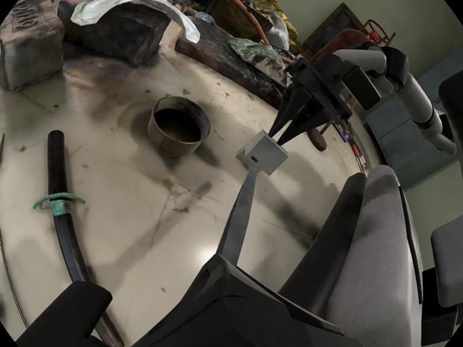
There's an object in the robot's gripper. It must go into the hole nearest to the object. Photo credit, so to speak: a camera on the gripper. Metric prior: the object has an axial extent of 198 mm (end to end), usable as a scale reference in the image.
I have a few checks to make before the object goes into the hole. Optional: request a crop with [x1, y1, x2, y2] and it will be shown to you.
[210, 120, 310, 220]
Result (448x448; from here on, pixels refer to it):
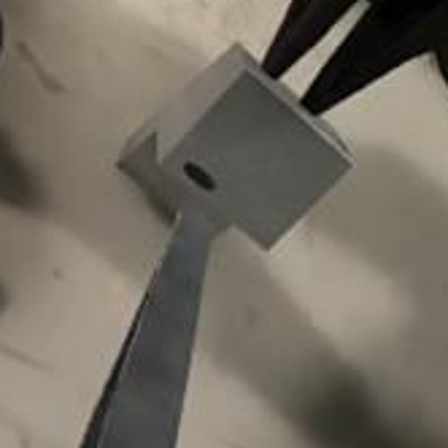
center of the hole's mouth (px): (199, 176)
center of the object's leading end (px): (197, 217)
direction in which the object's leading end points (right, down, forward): [0.22, -0.41, 0.88]
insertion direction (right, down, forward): [0.06, -0.44, 0.90]
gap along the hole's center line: 32.6 mm
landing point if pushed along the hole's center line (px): (192, 175)
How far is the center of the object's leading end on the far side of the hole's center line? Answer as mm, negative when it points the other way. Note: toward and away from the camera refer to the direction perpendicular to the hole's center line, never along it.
-0.8
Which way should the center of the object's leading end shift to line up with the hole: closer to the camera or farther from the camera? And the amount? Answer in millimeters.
farther, 0.8 mm
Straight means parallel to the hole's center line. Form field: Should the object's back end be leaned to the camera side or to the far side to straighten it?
The back end should be leaned 2° to the far side.
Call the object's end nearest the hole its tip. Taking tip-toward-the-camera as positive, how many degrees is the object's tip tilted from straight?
-2 degrees
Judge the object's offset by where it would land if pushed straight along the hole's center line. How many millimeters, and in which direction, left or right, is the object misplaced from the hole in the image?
2.4 mm, left
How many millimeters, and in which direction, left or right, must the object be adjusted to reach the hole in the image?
2.4 mm, right
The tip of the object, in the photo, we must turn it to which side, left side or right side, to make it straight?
left
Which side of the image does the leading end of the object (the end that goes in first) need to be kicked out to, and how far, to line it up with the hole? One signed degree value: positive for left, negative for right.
9°
